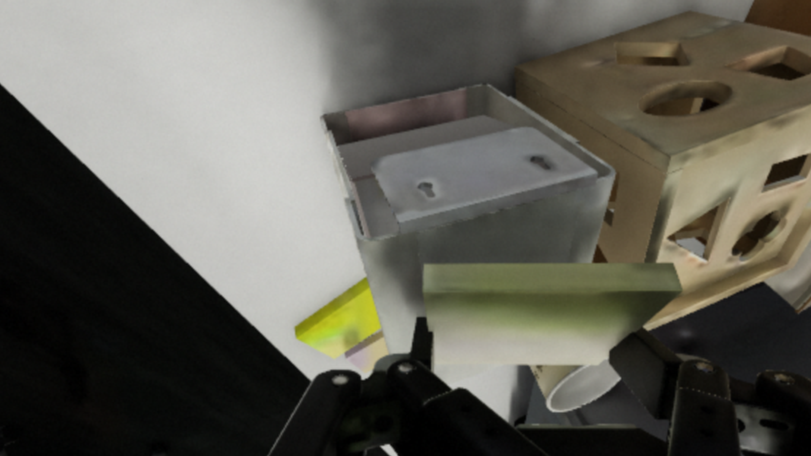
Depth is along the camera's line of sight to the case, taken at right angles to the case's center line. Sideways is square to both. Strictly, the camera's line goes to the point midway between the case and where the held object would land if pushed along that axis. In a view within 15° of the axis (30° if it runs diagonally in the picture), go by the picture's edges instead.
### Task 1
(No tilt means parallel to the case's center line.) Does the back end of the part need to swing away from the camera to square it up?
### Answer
No
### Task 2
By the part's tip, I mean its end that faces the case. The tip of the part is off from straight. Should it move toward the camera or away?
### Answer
away
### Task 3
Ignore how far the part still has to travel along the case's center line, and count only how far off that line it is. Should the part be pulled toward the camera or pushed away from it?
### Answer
pushed
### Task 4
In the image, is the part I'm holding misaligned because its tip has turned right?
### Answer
Yes
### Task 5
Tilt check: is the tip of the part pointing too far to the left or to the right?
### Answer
right
